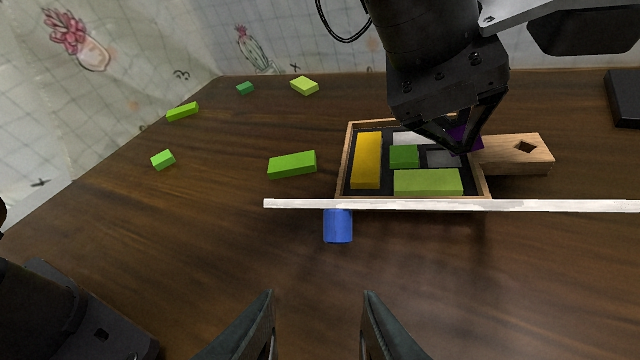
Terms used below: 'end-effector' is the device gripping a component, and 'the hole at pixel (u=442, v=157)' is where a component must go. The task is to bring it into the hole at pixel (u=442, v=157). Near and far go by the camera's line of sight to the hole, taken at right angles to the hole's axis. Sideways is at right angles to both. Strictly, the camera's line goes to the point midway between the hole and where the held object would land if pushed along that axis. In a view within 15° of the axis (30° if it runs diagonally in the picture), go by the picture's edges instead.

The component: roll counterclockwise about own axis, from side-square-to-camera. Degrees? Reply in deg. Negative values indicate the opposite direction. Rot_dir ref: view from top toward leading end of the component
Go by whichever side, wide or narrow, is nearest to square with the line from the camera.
-6.5

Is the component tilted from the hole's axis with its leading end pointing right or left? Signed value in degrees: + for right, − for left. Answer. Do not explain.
20.8

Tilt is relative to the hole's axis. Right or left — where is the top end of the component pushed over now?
It is pushed over to the left.

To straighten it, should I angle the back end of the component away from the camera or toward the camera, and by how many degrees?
Away from the camera, 14.3 degrees

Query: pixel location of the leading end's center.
x=465, y=142

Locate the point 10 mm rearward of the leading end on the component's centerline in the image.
x=462, y=135

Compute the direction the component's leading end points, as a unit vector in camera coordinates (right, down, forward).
[0.60, 0.53, 0.60]

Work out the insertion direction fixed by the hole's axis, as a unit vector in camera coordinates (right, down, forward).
[0.21, 0.70, 0.68]

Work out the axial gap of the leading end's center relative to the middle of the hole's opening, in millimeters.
16 mm

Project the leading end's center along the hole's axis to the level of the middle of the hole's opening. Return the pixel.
x=462, y=155

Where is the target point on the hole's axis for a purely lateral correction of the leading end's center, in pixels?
x=444, y=144

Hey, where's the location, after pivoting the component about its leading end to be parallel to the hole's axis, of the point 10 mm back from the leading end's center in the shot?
x=467, y=133
